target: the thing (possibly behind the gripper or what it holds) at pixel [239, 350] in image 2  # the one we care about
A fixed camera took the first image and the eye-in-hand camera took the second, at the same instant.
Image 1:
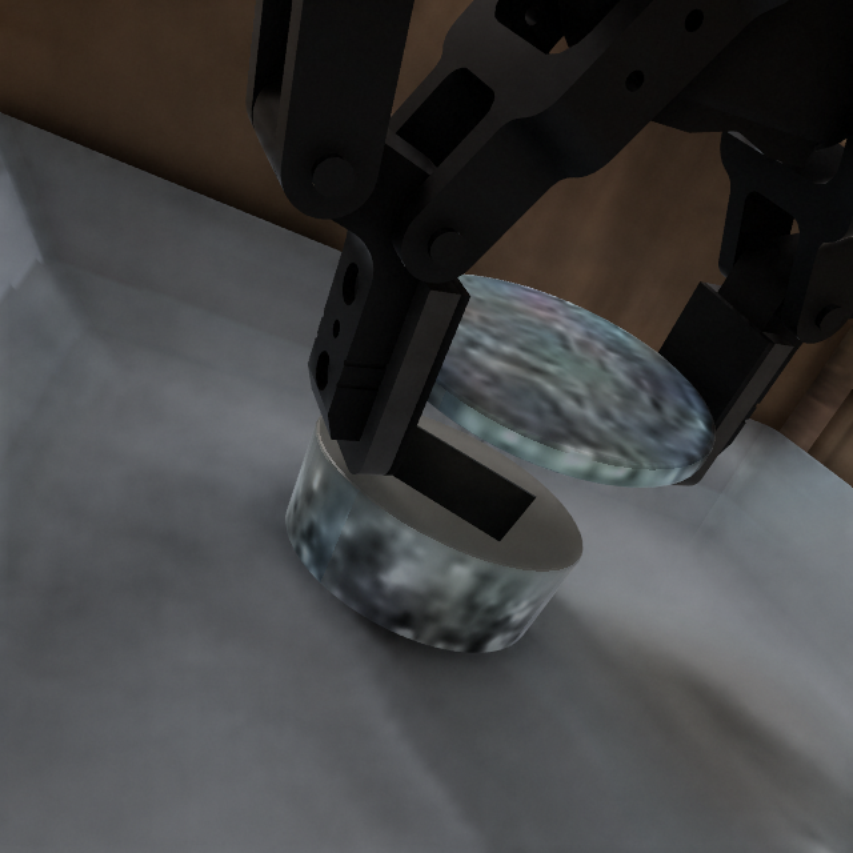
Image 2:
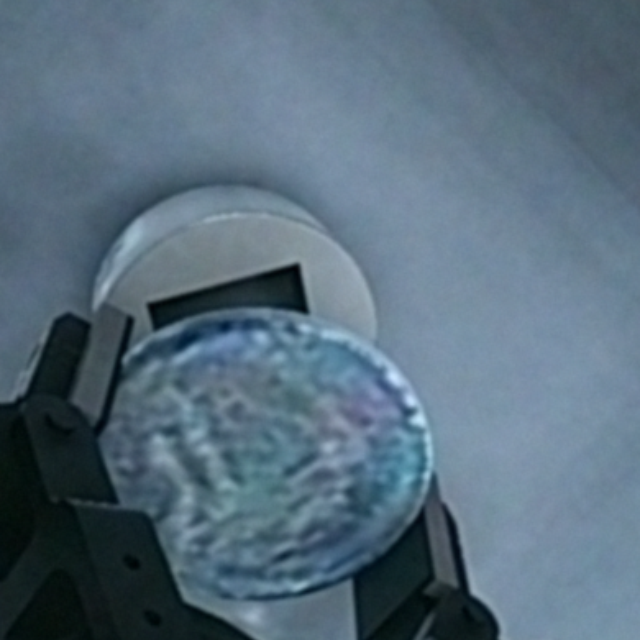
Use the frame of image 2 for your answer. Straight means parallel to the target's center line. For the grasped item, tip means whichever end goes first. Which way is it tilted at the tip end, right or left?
right

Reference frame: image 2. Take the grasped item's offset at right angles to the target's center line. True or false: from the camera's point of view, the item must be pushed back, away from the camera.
False

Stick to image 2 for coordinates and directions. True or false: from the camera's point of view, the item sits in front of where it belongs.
False

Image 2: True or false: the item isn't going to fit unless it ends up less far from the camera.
True

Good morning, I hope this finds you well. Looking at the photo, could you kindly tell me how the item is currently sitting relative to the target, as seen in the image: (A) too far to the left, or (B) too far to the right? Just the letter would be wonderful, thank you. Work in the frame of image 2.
A
